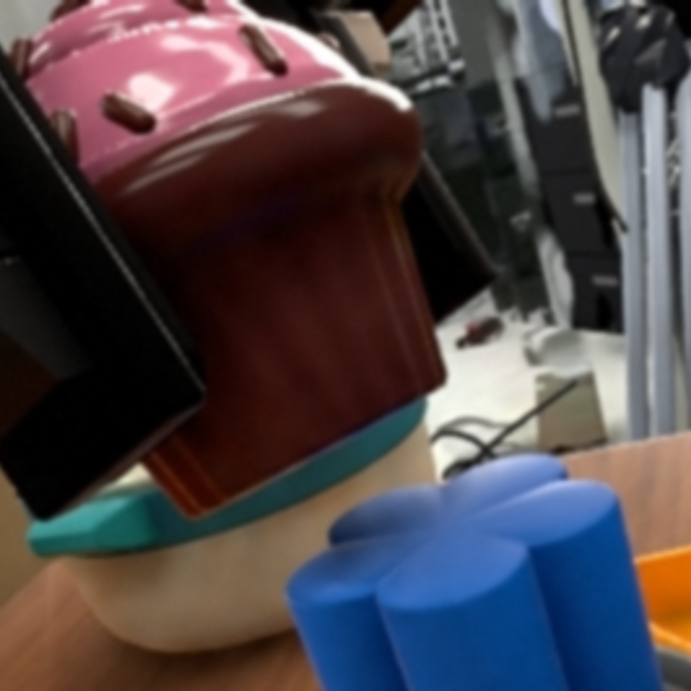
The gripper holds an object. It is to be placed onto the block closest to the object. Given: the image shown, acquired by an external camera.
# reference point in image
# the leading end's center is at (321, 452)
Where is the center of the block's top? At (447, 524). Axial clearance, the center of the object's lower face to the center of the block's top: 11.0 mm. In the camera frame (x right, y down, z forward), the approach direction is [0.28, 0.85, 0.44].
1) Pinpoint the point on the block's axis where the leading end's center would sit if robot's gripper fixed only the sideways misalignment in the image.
(418, 434)

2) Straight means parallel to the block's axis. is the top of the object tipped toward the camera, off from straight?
no

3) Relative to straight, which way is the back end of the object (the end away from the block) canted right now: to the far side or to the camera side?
Far side

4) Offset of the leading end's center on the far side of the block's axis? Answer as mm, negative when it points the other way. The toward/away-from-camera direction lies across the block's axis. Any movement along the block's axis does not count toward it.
5.1

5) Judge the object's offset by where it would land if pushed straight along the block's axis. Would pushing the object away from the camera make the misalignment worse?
Yes

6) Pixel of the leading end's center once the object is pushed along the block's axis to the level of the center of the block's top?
(353, 539)

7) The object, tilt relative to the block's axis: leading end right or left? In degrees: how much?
Right, 9°

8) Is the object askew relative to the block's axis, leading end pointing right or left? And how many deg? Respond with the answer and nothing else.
Right, 9°

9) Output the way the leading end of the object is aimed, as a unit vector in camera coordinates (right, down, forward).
[0.47, 0.87, 0.17]

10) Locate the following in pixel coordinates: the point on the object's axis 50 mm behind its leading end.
(87, 21)
